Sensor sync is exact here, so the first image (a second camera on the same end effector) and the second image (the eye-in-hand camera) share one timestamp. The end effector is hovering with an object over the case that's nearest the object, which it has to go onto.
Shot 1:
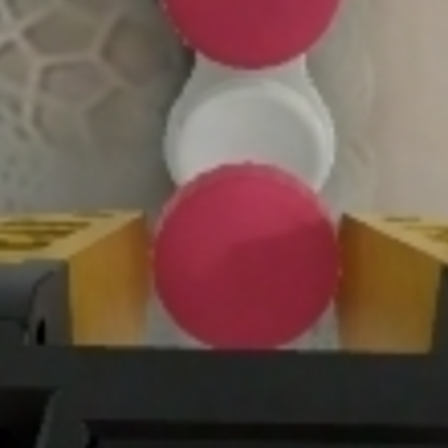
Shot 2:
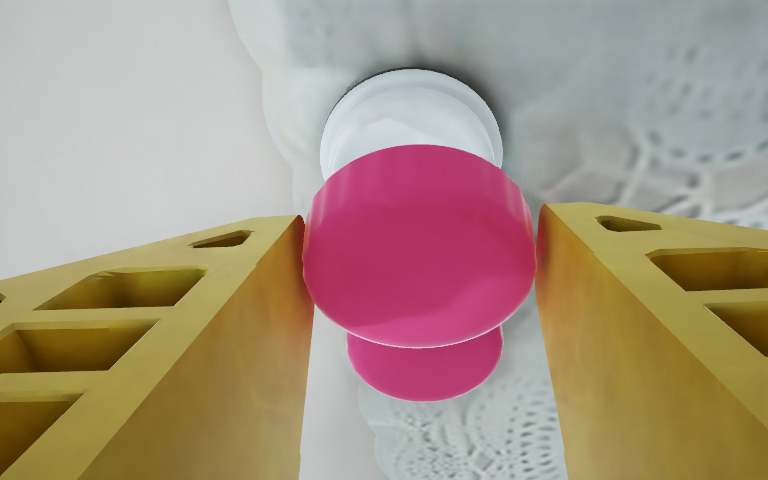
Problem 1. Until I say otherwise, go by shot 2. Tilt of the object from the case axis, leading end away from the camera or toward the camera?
Toward

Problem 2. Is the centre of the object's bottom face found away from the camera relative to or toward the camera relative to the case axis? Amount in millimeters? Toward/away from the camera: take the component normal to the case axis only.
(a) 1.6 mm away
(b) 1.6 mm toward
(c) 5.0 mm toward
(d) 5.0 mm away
c

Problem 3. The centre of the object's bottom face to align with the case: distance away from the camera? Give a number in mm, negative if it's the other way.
5.0

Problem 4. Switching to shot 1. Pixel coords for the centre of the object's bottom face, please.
(245, 250)

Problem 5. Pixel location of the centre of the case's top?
(250, 161)

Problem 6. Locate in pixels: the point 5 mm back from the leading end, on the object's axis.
(246, 262)

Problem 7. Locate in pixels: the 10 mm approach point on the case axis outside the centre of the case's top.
(250, 186)

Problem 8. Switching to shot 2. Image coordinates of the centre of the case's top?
(411, 177)

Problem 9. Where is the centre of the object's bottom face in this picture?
(417, 233)

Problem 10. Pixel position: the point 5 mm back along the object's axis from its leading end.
(418, 261)

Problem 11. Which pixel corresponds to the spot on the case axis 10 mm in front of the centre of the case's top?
(412, 213)

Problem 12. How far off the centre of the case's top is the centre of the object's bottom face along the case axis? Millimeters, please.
22.1 mm

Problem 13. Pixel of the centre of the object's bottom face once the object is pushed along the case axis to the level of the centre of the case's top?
(414, 149)

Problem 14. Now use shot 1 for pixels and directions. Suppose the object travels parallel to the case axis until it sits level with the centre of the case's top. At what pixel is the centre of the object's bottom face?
(245, 187)

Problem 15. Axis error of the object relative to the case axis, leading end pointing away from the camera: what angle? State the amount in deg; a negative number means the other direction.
8

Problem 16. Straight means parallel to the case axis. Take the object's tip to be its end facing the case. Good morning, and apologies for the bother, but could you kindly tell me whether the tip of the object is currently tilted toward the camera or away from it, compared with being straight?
Away
